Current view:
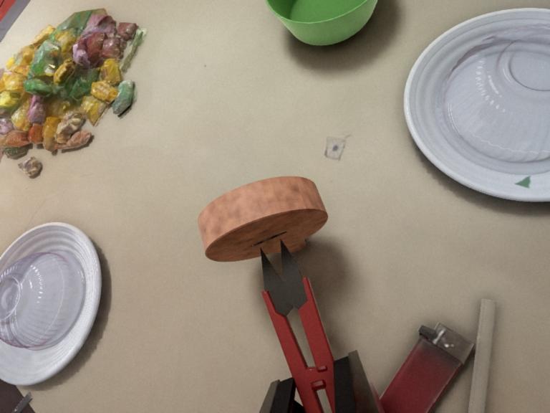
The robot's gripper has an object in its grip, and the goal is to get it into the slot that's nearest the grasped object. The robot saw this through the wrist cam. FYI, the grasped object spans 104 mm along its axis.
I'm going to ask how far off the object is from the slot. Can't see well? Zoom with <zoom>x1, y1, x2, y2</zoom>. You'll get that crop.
<zoom>210, 200, 370, 360</zoom>
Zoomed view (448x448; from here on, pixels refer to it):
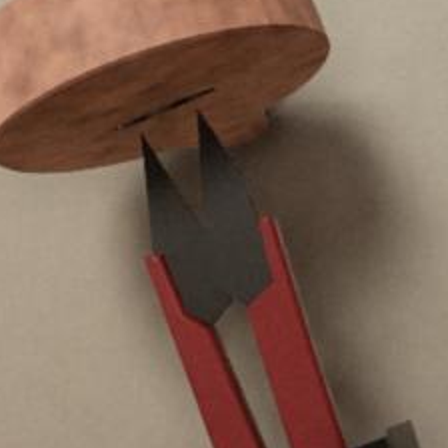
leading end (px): [169, 120]
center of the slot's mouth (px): [164, 109]
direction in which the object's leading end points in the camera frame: [-0.32, -0.88, 0.34]
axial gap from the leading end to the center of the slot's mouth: 3.0 mm
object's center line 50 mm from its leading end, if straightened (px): [257, 395]
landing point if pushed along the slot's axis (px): [164, 105]
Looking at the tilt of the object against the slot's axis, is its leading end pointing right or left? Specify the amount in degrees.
left, 1°
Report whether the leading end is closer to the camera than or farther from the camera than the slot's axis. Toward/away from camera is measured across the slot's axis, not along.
closer
